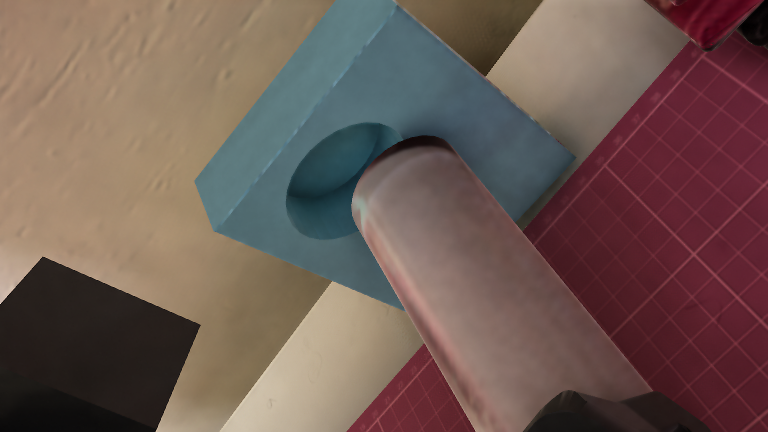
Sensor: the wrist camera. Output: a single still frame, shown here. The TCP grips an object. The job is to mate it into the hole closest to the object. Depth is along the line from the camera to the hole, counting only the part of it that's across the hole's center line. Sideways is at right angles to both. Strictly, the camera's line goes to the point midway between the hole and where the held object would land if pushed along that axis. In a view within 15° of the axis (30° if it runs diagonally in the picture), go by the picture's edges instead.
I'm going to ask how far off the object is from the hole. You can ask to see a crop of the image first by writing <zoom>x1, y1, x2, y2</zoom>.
<zoom>190, 40, 580, 430</zoom>
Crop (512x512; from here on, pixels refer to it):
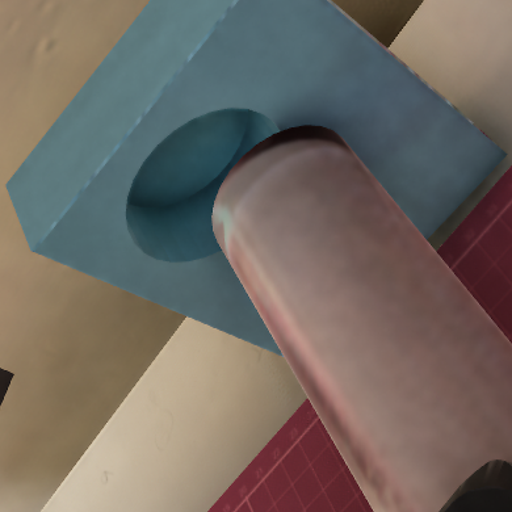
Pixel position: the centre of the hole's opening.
x=207, y=188
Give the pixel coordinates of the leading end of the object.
x=282, y=195
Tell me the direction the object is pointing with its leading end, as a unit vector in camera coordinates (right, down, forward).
[-0.36, -0.58, 0.73]
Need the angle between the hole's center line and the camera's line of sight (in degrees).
42
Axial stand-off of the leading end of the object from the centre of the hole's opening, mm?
1.0 mm
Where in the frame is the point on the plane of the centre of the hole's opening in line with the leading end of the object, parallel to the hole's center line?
x=281, y=192
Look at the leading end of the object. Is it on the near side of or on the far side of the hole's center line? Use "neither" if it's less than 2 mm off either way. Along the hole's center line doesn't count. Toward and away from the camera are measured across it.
far side
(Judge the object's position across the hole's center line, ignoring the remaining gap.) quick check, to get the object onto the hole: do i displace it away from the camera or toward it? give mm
toward the camera, 16.2 mm
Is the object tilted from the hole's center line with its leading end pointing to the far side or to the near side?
far side
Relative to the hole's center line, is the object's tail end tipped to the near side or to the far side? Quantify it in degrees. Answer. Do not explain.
2° to the near side
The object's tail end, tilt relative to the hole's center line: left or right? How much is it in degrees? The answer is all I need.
1° left
